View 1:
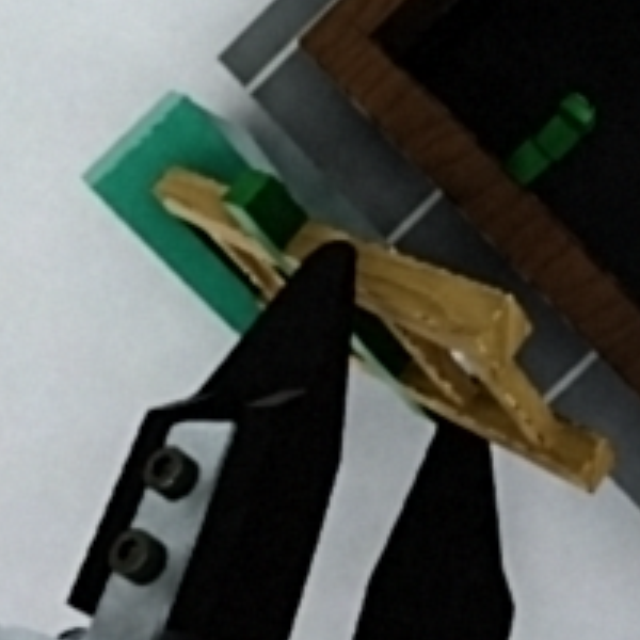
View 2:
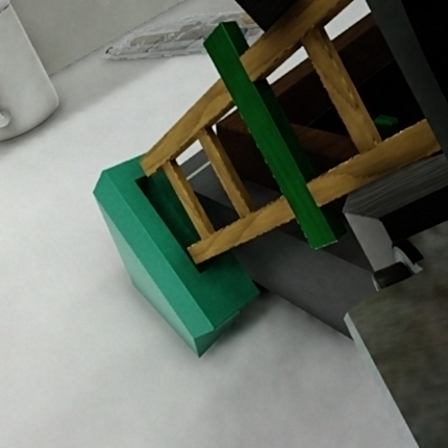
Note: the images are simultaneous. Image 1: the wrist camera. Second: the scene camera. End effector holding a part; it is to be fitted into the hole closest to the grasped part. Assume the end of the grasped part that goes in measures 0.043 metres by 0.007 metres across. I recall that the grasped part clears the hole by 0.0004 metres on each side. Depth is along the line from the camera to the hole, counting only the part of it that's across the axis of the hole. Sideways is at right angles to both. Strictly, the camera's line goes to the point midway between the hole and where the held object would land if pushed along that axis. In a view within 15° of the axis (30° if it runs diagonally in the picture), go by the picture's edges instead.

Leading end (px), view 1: (224, 245)
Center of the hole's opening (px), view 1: (230, 245)
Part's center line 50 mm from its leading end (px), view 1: (371, 320)
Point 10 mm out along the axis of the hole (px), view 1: (245, 256)
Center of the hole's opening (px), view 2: (174, 222)
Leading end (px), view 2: (173, 210)
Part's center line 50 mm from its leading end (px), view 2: (291, 126)
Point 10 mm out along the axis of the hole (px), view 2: (186, 208)
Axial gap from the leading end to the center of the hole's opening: 5.1 mm
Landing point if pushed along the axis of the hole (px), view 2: (167, 217)
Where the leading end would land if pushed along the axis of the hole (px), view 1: (217, 240)

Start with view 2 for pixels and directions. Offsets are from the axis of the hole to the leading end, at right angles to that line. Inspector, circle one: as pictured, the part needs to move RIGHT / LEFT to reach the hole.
Right

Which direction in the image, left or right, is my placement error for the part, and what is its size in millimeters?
Left, 3.2 mm

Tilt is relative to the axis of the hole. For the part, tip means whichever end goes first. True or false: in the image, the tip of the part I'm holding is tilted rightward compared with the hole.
False

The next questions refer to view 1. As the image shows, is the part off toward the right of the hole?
No

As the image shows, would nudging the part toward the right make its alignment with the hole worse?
No

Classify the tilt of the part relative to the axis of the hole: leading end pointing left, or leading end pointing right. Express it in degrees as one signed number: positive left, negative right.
10.9

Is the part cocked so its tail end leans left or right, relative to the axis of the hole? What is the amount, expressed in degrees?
Right, 10.9°
